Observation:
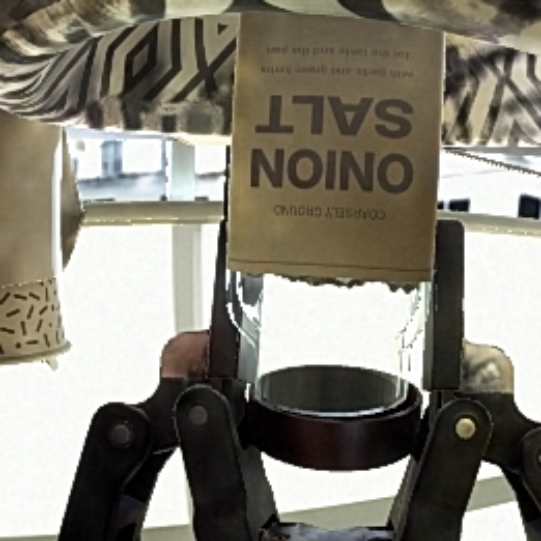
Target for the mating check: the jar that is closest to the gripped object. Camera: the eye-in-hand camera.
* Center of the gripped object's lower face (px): [336, 389]
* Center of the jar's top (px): [327, 386]
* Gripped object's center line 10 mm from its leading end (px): [334, 425]
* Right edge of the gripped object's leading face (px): [422, 393]
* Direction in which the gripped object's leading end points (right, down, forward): [0.05, -0.96, -0.27]
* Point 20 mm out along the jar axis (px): [323, 460]
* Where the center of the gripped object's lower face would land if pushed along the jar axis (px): [336, 380]
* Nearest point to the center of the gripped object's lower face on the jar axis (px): [327, 395]
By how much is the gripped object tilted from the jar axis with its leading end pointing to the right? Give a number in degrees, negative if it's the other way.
-0.1
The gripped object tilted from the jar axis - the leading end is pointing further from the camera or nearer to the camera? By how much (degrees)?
0.0°
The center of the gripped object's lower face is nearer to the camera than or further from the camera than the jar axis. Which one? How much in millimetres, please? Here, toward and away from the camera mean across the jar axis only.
Further, 5 mm
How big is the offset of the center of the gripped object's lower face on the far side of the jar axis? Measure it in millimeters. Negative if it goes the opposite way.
5
